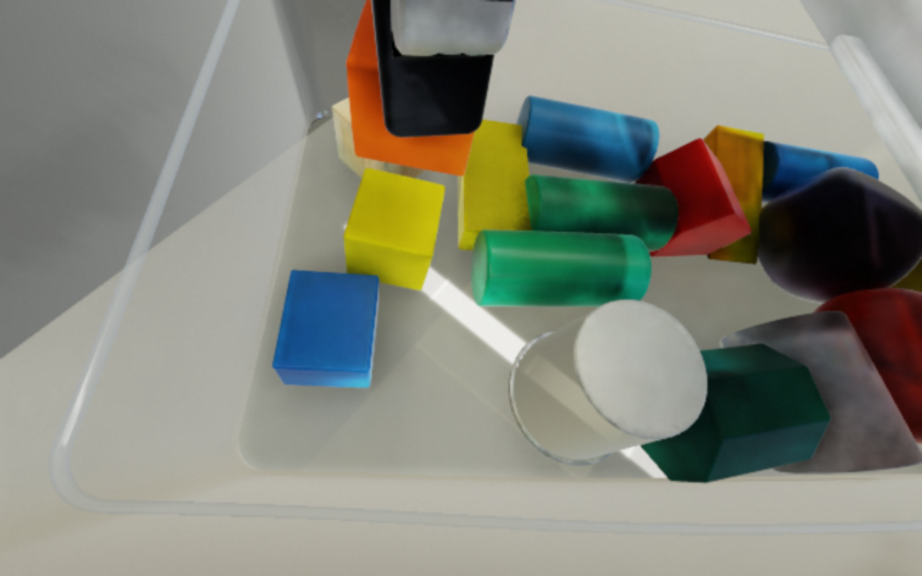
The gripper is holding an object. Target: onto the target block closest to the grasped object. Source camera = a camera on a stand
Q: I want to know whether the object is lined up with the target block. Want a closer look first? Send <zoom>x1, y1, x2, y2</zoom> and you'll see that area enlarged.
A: <zoom>260, 30, 530, 300</zoom>
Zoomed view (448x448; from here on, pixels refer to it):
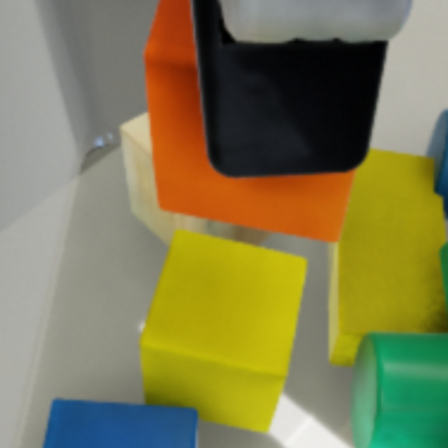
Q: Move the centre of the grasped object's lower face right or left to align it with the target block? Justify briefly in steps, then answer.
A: Leading end at (260, 167), target block at (228, 296)
Gap along the axis ≈ 27.6 mm
Pushed straight on, it lands at (250, 267)
Its miss has a component of 19.9 px right
Scale that way ≈ 4.8 px/mm
Offset = 19.9 / 4.8 = 4.1 mm
Answer: left
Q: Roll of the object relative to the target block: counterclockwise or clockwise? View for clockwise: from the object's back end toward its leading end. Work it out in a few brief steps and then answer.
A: Across its leading end, its midline runs from (173, 149) to (344, 184)
Matched to the target block, that would run from (174, 145) to (344, 187)
So it's rolled about 3° counterclockwise
Answer: counterclockwise
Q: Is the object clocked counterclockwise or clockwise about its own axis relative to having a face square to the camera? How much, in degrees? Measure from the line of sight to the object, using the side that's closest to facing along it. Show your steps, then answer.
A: Across its leading end, its midline runs from (173, 149) to (344, 184)
Square to the camera, that would run from (172, 152) to (345, 181)
So it's rolled about 3° clockwise
Answer: clockwise, 3 deg
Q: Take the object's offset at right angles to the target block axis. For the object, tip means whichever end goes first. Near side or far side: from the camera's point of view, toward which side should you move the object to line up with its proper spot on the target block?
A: Near side
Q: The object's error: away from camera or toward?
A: Away from the camera.
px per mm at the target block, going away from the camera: 4.0
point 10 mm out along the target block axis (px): (230, 265)
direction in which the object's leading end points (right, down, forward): [-0.18, 0.41, 0.90]
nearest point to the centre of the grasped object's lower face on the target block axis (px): (233, 199)
